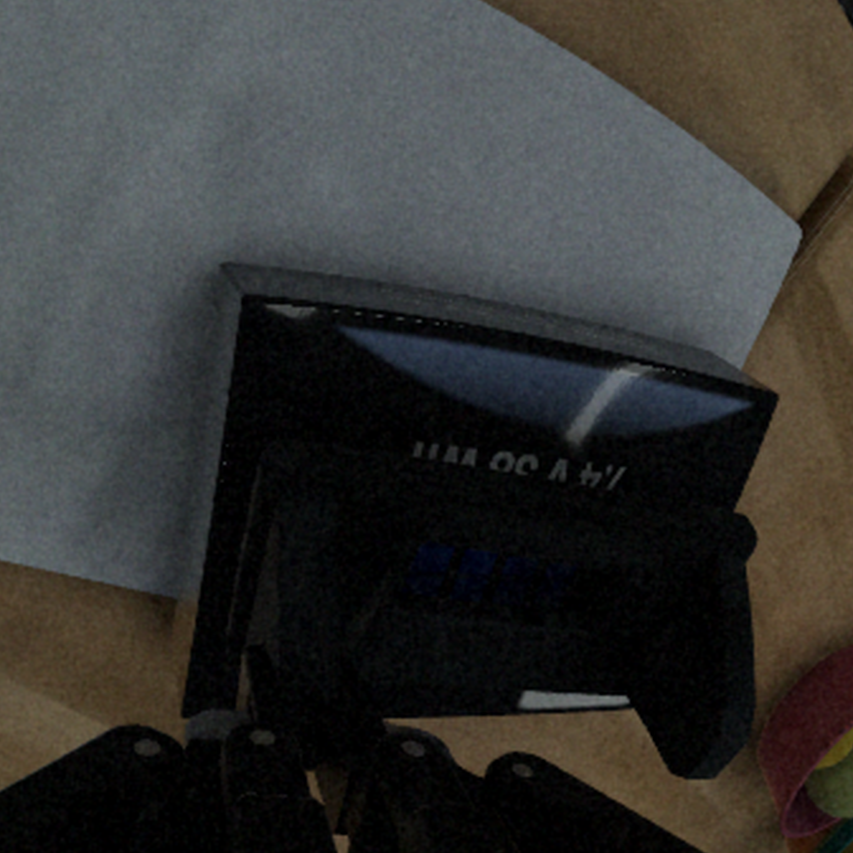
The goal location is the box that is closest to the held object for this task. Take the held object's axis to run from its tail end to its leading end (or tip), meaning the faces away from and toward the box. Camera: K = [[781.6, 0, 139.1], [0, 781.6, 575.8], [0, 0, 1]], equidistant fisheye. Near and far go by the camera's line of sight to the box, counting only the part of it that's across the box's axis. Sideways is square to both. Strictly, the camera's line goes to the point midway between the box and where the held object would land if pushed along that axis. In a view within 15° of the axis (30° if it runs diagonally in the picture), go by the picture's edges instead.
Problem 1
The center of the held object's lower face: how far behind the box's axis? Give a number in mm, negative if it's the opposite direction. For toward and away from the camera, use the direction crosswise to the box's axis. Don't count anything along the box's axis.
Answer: -14
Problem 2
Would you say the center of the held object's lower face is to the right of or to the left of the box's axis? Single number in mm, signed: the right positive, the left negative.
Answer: -4
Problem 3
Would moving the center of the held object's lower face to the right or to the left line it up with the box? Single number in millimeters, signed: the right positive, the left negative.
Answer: 4
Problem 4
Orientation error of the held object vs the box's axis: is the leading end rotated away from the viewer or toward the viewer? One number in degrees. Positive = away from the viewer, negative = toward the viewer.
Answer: -2
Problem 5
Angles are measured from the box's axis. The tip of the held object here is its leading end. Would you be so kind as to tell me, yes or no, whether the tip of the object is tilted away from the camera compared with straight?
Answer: No
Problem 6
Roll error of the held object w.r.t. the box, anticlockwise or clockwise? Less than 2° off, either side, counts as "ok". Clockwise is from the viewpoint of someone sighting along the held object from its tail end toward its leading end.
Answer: ok
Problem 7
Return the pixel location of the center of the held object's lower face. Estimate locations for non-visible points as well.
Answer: (500, 576)
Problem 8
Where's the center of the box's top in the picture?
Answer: (506, 558)
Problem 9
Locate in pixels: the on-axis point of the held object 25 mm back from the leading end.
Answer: (523, 651)
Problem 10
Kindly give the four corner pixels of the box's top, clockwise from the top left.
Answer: (245, 297), (782, 397), (635, 711), (182, 721)
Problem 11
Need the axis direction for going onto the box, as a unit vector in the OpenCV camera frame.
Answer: [-0.05, -0.57, 0.82]
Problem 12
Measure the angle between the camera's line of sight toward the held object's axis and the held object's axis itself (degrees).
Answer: 48
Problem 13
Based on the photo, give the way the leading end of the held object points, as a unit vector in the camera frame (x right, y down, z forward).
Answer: [0.08, -0.71, 0.70]
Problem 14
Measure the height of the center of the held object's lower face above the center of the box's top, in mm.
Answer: 19
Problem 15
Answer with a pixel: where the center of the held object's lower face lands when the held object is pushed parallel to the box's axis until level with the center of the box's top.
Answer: (472, 536)
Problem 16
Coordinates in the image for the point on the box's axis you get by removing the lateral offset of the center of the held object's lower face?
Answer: (535, 597)
